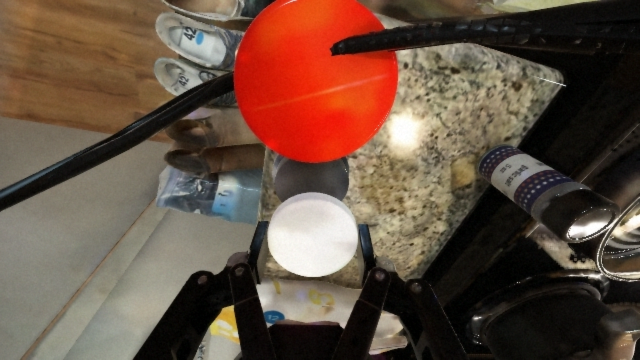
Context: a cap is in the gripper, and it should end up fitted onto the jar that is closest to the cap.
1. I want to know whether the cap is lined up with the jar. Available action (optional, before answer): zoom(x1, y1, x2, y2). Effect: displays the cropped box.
zoom(220, 90, 390, 260)
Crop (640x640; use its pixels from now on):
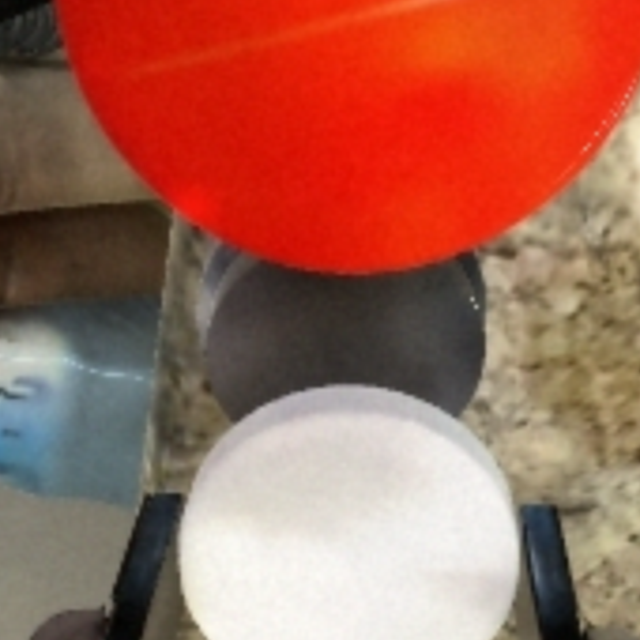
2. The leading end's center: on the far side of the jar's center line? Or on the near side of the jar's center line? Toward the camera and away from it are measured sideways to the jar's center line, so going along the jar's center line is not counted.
Far side
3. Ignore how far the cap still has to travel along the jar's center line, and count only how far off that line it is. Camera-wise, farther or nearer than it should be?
Farther
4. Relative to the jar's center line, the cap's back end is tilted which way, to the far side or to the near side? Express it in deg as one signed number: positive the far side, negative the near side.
-12
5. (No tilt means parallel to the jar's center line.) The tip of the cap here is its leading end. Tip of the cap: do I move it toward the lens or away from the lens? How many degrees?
Toward the lens, 12°
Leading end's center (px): (350, 535)
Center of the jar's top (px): (347, 362)
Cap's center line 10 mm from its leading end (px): (348, 565)
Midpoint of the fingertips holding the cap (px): (352, 514)
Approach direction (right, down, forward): [-0.08, -0.55, 0.83]
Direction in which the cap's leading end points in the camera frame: [0.01, -0.37, 0.93]
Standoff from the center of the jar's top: 23 mm
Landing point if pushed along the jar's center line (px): (344, 458)
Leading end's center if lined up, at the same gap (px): (354, 434)
